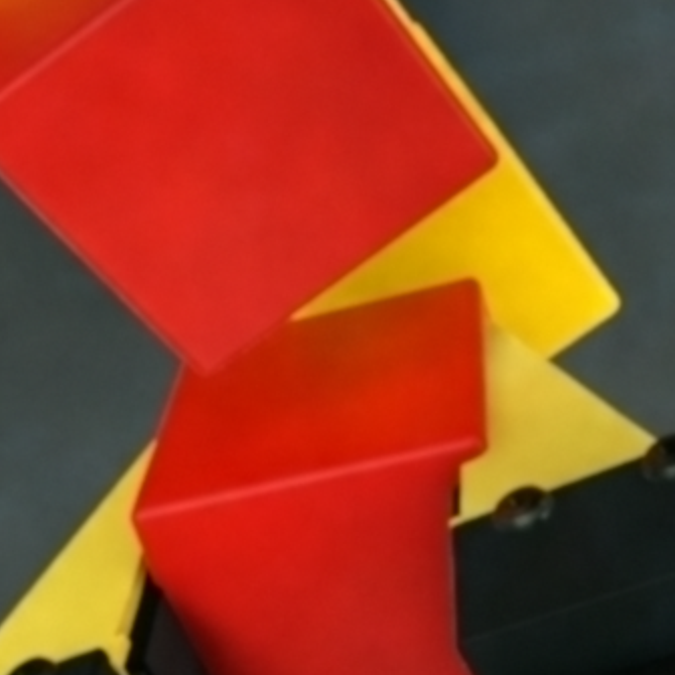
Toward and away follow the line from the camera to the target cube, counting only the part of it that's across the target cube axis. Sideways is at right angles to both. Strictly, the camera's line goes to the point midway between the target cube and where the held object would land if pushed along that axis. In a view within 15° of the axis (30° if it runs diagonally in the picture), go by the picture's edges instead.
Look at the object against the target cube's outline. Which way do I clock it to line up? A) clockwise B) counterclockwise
B
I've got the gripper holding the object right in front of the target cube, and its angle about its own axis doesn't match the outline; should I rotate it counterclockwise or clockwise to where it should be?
Rotate it 17° counterclockwise.
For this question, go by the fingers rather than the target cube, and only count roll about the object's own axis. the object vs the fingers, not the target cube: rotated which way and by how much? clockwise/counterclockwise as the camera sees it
clockwise, 8°
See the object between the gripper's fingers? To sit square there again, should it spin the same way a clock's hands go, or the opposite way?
It should spin the opposite way to a clock's hands, by 8°.
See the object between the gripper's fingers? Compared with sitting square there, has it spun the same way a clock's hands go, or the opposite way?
It has spun the same way as a clock's hands, by 8°.
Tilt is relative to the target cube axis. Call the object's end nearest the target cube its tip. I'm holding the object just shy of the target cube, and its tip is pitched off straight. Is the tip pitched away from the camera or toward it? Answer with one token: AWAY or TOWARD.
AWAY
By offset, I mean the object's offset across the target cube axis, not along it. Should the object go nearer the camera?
Yes
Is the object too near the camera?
No
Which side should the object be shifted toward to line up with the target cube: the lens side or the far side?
the lens side
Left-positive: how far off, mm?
12.7 mm
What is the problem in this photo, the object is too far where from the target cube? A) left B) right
A
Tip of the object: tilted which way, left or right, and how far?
14° to the right
